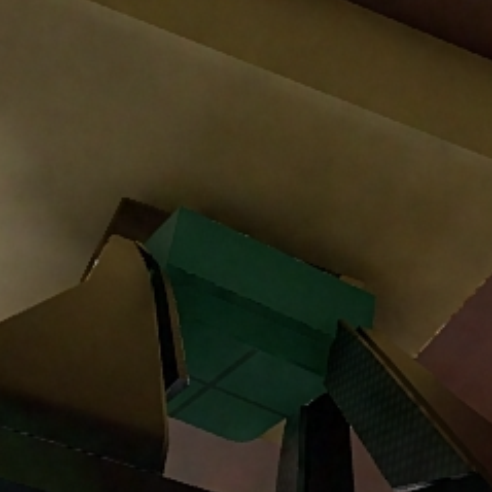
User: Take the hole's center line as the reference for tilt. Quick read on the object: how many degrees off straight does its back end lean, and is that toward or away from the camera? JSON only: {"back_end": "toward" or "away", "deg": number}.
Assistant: {"back_end": "away", "deg": 5}

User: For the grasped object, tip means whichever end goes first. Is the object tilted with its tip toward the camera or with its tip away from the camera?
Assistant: It's tilted 5° with its tip toward the camera.

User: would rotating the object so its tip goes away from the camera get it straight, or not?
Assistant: yes

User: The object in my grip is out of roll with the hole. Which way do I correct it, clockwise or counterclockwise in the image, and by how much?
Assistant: Counterclockwise, by 9°.

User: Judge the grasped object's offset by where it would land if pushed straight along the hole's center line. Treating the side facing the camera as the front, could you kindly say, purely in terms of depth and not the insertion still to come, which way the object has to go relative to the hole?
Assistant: Toward the back

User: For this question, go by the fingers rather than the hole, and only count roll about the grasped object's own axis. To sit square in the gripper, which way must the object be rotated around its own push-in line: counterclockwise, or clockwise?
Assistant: It must be rotated counterclockwise, by 8 degrees.

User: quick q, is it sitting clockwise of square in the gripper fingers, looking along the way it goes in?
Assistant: yes

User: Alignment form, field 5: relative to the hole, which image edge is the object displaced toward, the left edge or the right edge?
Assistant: Right edge
